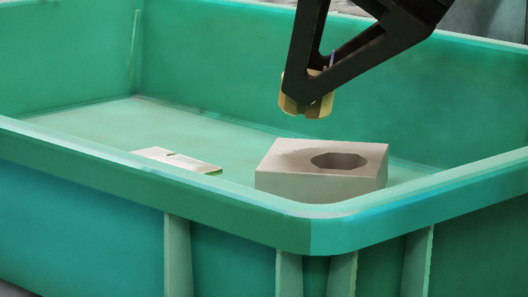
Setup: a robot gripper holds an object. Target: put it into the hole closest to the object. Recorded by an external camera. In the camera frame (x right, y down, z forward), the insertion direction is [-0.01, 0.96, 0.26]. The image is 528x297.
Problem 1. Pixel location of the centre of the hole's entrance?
(339, 161)
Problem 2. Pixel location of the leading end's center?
(303, 111)
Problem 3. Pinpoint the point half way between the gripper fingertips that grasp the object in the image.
(297, 89)
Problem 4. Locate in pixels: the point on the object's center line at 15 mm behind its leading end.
(308, 83)
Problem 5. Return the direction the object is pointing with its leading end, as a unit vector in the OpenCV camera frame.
[-0.16, 0.92, 0.35]
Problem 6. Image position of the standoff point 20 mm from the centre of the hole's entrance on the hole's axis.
(340, 121)
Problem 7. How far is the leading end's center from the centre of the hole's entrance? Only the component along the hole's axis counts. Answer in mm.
23.7 mm
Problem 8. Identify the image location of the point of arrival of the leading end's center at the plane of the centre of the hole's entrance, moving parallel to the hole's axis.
(302, 158)
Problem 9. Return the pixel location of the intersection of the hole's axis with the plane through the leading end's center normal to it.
(340, 114)
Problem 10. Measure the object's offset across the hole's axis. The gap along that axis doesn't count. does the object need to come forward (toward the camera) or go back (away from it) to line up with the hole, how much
forward, 4.1 mm
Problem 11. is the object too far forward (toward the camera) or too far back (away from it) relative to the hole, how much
too far back, 4.1 mm
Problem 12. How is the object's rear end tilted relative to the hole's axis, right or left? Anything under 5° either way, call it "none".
Right
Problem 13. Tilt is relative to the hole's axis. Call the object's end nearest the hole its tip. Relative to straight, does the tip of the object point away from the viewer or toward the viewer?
away
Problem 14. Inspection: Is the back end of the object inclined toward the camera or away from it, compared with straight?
The back end is inclined 5.4° toward the camera.
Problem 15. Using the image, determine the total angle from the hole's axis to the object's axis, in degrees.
10.2
